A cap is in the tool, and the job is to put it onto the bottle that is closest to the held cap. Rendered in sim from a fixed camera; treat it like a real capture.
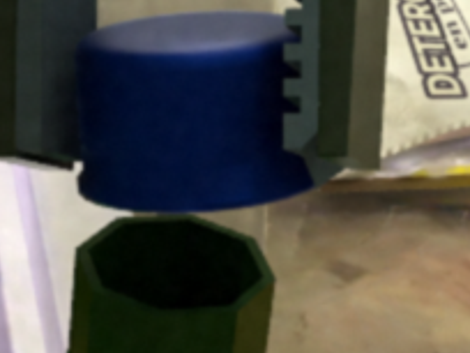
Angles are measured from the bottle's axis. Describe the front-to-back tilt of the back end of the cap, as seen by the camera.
Leaning away from the camera
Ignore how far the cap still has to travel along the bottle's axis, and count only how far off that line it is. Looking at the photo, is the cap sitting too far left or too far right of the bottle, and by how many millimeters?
Too far right, 3 mm
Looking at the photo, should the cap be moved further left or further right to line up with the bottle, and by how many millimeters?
Further left, 3 mm
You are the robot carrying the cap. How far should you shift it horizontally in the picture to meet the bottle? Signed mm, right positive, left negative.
-3 mm
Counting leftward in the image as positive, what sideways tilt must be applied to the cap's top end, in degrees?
-10°
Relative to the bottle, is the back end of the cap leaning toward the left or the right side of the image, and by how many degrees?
Toward the left side, 10 degrees
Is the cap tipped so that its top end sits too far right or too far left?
left
